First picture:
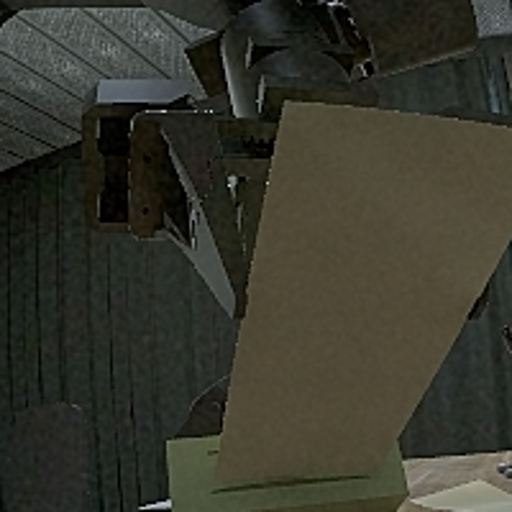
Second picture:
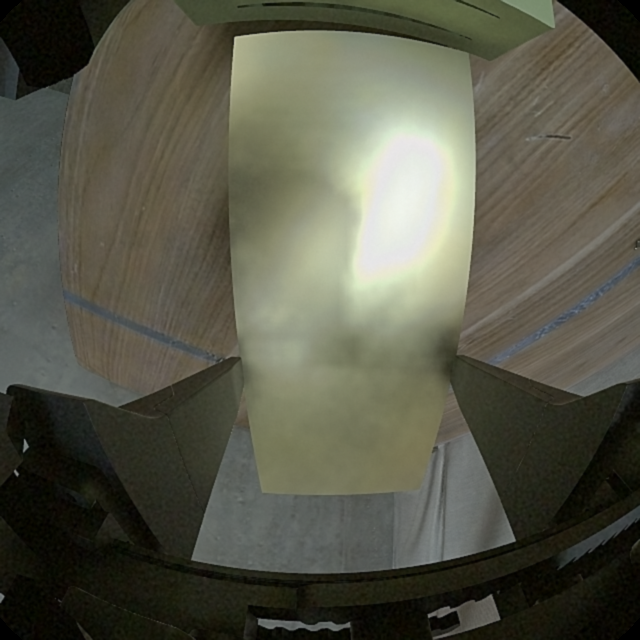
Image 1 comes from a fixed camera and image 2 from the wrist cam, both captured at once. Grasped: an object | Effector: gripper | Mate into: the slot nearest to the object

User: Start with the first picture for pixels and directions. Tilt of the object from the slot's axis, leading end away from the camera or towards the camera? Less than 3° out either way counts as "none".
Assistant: towards
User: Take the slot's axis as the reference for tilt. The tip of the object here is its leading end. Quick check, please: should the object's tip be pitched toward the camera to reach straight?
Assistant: No
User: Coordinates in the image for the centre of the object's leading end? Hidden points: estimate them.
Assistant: (298, 475)
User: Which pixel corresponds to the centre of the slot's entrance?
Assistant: (295, 482)
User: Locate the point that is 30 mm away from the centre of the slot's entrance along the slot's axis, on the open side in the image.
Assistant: (302, 458)
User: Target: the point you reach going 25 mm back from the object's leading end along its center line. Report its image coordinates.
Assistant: (308, 449)
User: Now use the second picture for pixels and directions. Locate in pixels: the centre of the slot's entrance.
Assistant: (359, 9)
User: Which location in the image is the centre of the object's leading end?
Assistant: (356, 32)
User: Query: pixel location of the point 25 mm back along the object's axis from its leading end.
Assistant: (358, 92)
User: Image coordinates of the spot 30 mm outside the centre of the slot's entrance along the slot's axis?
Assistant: (351, 79)
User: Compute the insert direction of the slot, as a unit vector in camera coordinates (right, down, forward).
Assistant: [0.10, -0.90, -0.43]
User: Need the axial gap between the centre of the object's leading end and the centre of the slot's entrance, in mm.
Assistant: 10.3
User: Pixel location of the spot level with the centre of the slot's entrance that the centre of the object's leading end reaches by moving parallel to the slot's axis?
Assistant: (358, 10)
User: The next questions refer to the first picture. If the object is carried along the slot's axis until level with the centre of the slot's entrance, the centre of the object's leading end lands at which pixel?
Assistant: (295, 483)
